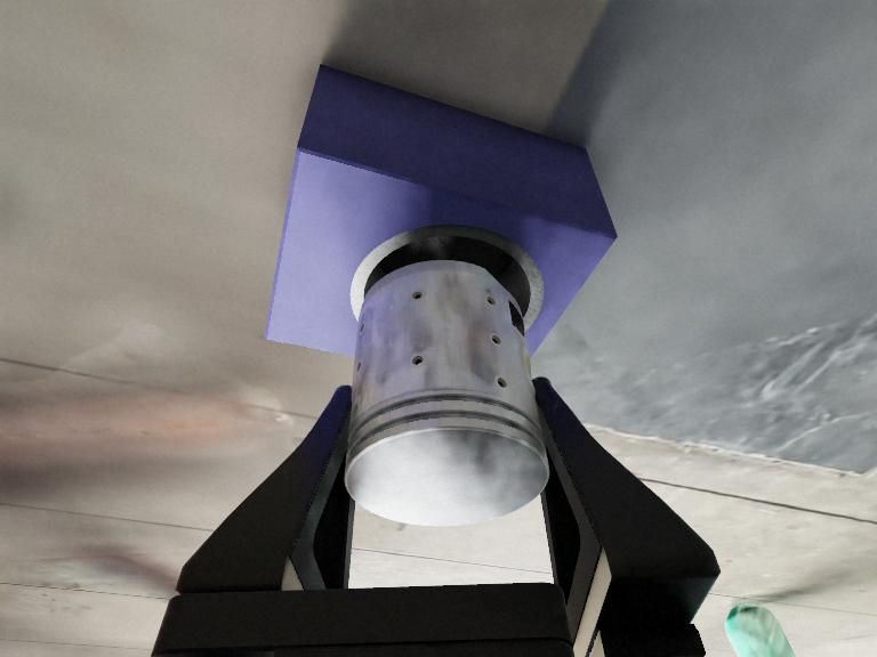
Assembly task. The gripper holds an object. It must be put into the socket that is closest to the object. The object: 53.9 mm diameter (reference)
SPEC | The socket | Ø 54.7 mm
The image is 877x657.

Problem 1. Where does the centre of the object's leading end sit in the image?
(440, 321)
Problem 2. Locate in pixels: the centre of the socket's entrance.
(447, 301)
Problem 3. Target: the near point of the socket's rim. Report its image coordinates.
(445, 235)
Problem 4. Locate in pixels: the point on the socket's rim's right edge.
(530, 298)
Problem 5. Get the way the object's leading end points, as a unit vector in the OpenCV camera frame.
[-0.03, -0.74, 0.68]
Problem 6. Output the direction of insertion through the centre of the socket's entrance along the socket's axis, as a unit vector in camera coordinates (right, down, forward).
[-0.02, -0.74, 0.67]
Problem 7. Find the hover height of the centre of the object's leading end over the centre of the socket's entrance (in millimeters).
4
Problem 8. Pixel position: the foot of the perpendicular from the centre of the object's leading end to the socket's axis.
(447, 309)
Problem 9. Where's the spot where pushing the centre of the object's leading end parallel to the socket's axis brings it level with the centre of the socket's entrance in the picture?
(439, 313)
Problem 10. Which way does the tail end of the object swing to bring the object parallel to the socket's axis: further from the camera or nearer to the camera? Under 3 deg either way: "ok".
ok
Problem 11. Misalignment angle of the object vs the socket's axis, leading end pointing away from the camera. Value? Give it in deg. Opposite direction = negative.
0.3
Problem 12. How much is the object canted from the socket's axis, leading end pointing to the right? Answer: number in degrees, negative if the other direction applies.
-0.7
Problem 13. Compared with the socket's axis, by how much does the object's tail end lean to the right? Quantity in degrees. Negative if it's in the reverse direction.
0.7
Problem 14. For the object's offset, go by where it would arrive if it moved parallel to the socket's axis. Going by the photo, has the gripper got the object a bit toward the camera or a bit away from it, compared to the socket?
A bit away from the camera, 6 mm.
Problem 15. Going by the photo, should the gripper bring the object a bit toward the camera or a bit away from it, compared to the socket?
A bit toward the camera, 6 mm.
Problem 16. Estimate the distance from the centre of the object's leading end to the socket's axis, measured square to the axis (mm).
6
